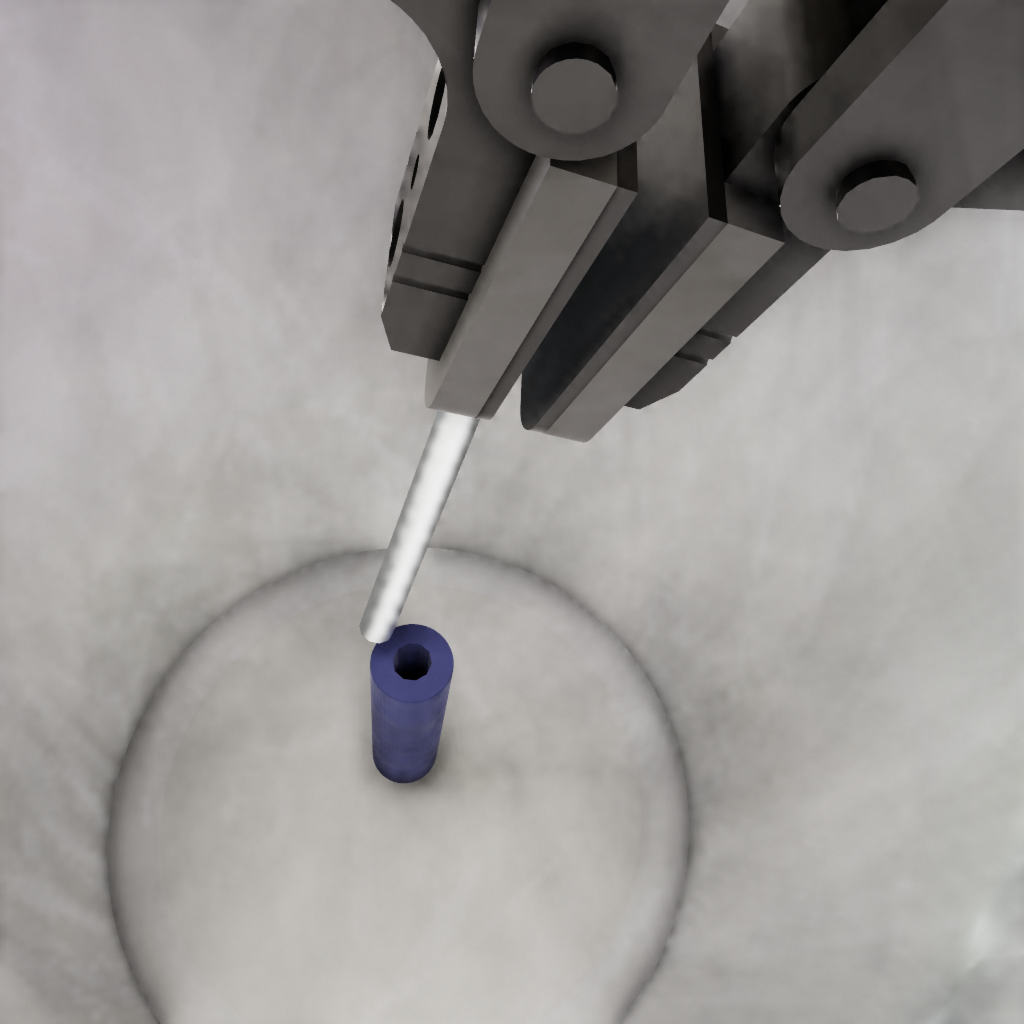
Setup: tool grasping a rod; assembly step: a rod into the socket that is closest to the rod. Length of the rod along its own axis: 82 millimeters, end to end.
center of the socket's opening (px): [412, 661]
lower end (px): [376, 629]
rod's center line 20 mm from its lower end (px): [407, 547]
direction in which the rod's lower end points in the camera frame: [-0.34, 0.71, 0.61]
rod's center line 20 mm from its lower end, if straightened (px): [375, 573]
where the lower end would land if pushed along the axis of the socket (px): [376, 636]

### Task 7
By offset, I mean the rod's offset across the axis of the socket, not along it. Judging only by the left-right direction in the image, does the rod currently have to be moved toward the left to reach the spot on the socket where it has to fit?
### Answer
No

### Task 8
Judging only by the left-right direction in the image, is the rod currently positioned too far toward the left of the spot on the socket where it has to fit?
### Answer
Yes

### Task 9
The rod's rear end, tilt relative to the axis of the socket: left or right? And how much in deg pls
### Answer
14° right

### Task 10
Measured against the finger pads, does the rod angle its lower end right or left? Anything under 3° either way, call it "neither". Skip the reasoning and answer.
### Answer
neither

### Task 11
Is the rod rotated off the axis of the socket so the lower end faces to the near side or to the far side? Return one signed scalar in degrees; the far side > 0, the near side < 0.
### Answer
-16

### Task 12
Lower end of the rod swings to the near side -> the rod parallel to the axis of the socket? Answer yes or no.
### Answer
no

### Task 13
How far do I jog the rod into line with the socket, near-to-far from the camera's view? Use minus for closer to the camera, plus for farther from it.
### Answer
-4 mm

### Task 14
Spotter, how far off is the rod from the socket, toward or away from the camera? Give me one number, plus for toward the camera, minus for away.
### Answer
-4 mm
